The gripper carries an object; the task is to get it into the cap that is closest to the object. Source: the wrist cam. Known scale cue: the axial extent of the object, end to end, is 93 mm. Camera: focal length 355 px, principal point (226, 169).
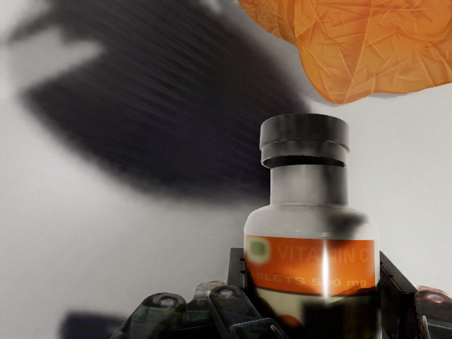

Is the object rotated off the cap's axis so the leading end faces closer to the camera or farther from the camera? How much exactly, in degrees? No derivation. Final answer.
closer, 4°
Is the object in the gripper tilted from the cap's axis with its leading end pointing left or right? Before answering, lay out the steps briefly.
Leading end at (308, 170)
50 mm back along its center line: (308, 289)
If it were straight, that would be at (303, 290)
The difference has a component of 5.7 px right
At about 2.51 px/mm, that's 5.7 / 2.51 = 2.3 mm
Its rear end leans asin(2.3 / 50) = 3° that way, so its leading end points left
=> left
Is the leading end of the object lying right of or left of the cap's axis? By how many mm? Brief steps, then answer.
Leading end at (308, 170), cap at (302, 165)
Gap along the axis ≈ 2.9 mm
Pushed straight in, it lands at (308, 164)
Its miss has a component of 6.1 px right
Scale that way ≈ 2.32 px/mm
Offset = 6.1 / 2.32 = 2.6 mm
=> right, 2.6 mm
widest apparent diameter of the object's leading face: 78 px
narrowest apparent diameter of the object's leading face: 11 px
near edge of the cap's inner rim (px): (302, 155)
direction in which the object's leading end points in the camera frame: [0.03, -0.99, 0.14]
